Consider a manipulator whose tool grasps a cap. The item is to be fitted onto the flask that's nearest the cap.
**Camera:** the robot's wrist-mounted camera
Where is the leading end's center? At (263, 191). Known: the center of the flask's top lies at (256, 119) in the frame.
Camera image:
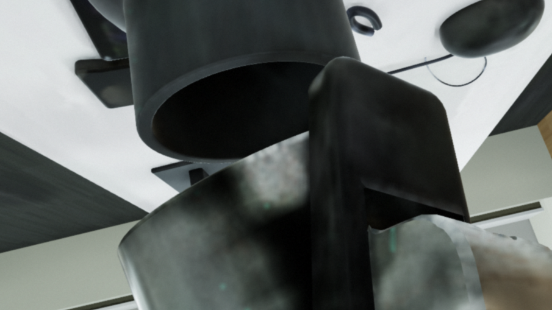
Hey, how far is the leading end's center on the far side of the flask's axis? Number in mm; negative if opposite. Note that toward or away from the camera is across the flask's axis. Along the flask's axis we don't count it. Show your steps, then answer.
Leading end at (263, 191), flask at (256, 119)
Gap along the axis ≈ 16.7 mm
Pushed straight on, it lands at (248, 113)
Its miss has a component of 7.7 px toward the camera
Scale that way ≈ 2.12 px/mm
Offset = 7.7 / 2.12 = 3.6 mm
Answer: -3.6
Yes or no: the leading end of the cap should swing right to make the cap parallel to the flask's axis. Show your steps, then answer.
Leading end at (263, 191)
20 mm back along its center line: (310, 289)
If it were straight, that would be at (285, 298)
The difference has a component of 27.1 px right
At about 5.64 px/mm, that's 27.1 / 5.64 = 4.8 mm
Its back end leans asin(4.8 / 20) = 14° that way, so its leading end points left
Answer: Yes
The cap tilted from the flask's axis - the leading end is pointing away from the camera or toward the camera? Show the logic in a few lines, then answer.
If it were straight, the cap would be seen about 73° from end-on
It's seen about 79° from end-on
Its back end leans 79 - 73 = 6° away from the camera, so its leading end points toward the camera
Answer: Toward
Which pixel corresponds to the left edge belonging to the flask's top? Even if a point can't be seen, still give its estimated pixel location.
(140, 142)
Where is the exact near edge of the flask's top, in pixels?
(244, 55)
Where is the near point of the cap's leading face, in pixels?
(258, 149)
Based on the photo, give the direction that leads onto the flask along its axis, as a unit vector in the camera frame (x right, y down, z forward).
[-0.20, -0.92, 0.35]
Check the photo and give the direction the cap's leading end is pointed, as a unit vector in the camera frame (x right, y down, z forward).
[-0.43, -0.87, 0.23]
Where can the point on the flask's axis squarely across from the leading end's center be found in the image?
(271, 194)
